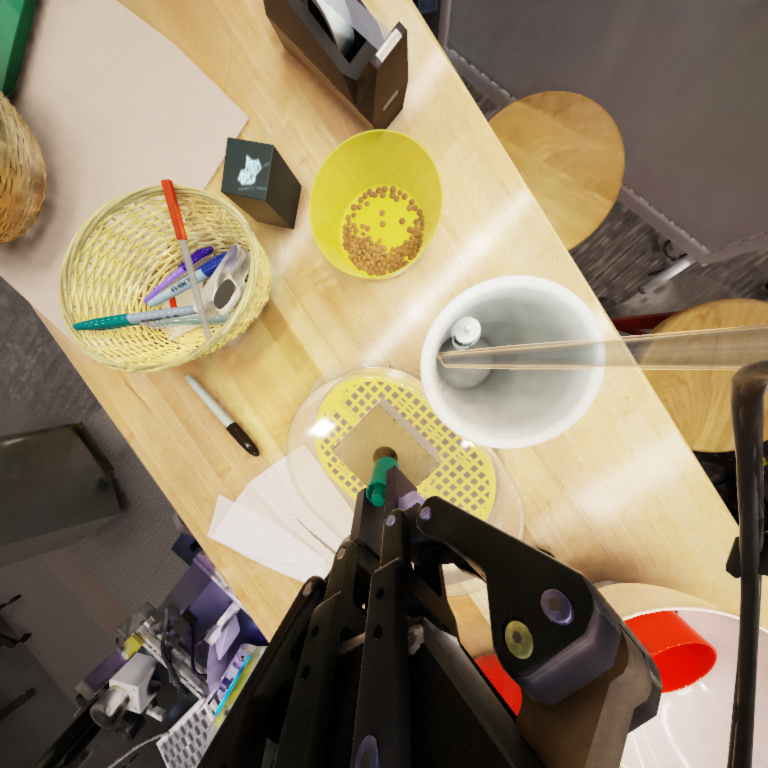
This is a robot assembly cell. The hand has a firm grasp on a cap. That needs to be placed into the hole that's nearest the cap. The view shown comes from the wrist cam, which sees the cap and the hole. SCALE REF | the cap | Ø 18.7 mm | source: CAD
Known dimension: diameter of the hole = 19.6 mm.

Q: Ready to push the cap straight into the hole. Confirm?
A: No. Move the cap 3 mm to the left. Then guide it straight in.
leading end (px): (386, 468)
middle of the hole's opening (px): (385, 458)
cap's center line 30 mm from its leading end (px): (379, 494)
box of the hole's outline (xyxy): [372, 446, 397, 470]
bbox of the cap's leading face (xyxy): [373, 456, 399, 481]
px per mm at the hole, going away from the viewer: 1.2
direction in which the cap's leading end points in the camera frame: [0.15, -0.13, 0.98]
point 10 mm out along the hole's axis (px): (383, 464)
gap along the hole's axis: 16 mm
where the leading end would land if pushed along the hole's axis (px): (389, 459)
